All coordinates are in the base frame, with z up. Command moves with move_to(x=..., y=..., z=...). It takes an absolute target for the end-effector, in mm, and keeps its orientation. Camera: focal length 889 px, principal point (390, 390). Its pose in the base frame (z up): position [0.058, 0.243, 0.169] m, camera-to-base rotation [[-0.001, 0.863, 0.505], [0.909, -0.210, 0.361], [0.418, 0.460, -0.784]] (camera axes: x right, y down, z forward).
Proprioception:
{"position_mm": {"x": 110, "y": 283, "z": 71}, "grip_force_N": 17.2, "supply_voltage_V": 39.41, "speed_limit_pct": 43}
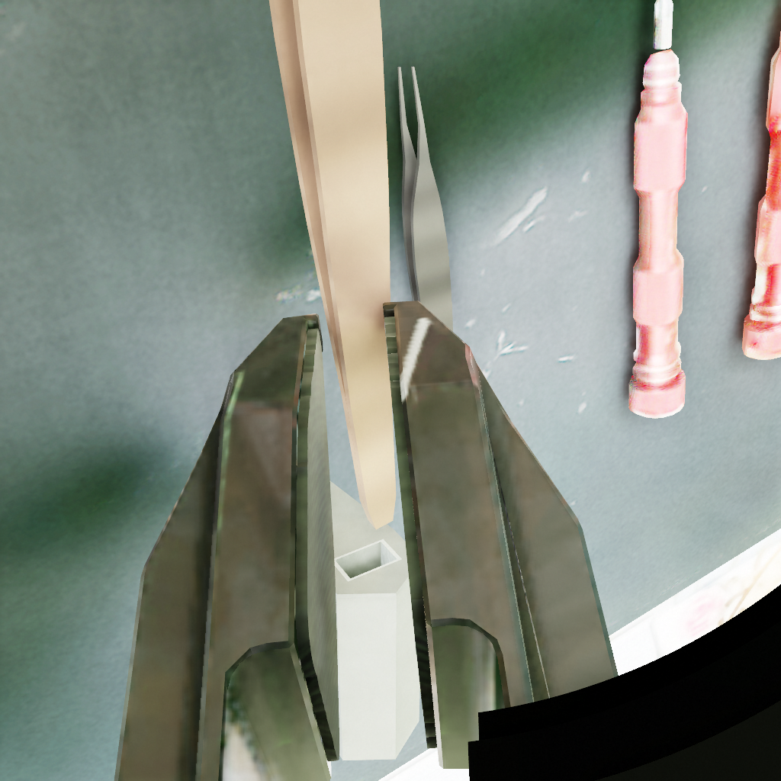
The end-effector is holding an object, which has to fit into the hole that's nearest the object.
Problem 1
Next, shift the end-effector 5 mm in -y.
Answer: move_to(x=110, y=278, z=71)
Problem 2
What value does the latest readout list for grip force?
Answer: 17.2 N
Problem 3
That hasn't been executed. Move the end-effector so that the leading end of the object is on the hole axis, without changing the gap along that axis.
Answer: move_to(x=110, y=282, z=67)
